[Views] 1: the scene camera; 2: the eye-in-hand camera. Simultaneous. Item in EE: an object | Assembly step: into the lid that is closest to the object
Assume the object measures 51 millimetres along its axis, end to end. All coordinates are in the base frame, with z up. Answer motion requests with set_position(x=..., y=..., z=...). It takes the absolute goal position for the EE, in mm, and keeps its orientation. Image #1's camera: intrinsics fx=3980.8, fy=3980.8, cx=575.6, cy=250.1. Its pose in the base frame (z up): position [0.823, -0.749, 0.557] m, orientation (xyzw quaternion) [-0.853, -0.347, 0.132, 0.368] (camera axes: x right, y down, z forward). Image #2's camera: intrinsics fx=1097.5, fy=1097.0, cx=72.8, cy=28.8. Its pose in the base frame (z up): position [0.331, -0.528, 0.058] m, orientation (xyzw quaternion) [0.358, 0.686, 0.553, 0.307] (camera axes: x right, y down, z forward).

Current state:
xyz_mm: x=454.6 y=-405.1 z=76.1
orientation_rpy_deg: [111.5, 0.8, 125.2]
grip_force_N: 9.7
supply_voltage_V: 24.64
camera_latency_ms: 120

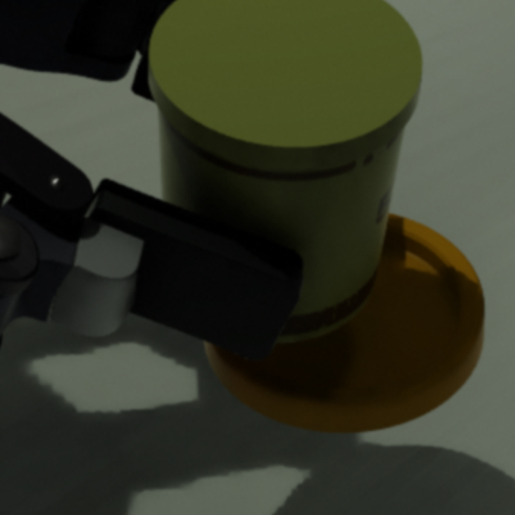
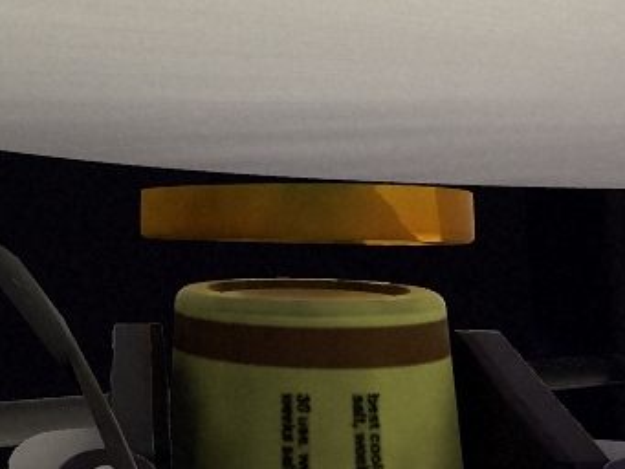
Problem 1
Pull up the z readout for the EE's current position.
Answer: 76.1 mm
